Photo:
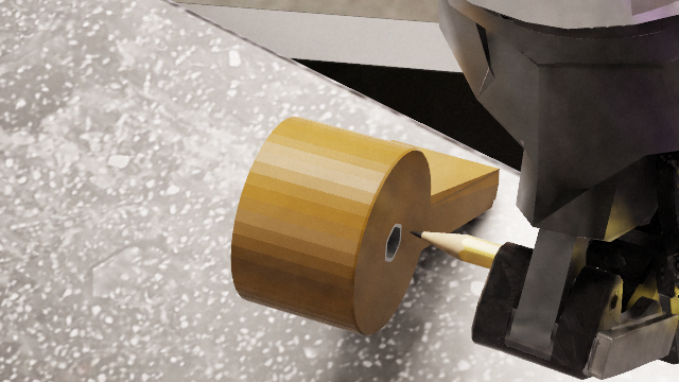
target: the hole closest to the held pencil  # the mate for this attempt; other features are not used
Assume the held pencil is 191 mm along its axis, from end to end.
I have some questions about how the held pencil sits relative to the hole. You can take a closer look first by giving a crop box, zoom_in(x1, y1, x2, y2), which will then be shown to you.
zoom_in(380, 180, 500, 300)
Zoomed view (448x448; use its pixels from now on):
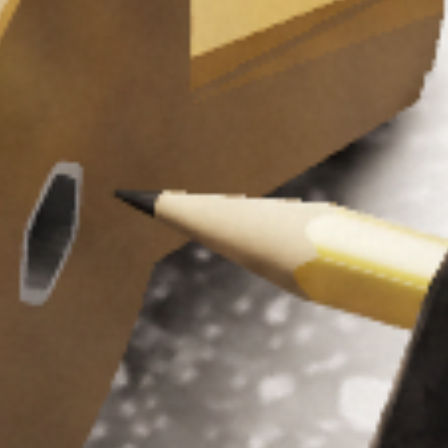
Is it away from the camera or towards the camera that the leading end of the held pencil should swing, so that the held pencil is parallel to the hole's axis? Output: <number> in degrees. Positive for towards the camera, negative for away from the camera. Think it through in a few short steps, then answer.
If it were straight, the held pencil would be seen about 72° from end-on
It's seen about 71° from end-on
Its rear end leans 72 - 71 = 1° towards the camera, so its leading end points away from the camera
=> 1
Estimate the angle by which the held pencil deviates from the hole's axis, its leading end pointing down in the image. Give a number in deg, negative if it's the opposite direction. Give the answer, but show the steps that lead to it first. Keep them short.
Leading end at [114, 192]
10 mm back along its center line: [245, 231]
If it were straight, that would be at [246, 229]
The difference has a component of 1.7 px down in the image
At about 14.47 px/mm, that's 1.7 / 14.47 = 0.1 mm
Its rear end leans asin(0.1 / 10) = 1° that way, so its leading end points up in the image
=> -1
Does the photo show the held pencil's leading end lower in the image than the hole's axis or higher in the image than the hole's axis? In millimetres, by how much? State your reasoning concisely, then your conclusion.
Leading end at [114, 192], hole at [50, 232]
Gap along the axis ≈ 1.8 mm
Pushed straight in, it lands at [90, 185]
Its miss has a component of 56.2 px up in the image
Scale that way ≈ 14.44 px/mm
Offset = 56.2 / 14.44 = 3.9 mm
=> higher, 3.9 mm
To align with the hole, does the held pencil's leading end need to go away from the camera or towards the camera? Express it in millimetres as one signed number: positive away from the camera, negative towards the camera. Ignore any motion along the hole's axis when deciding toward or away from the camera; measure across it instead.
-5.7
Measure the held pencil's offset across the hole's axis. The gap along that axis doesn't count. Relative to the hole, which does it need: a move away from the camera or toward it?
toward
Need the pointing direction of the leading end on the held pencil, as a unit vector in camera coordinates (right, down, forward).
[-0.90, -0.26, 0.35]
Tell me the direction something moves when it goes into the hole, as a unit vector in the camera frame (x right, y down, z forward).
[-0.91, -0.25, 0.34]
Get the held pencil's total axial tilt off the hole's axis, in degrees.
1°
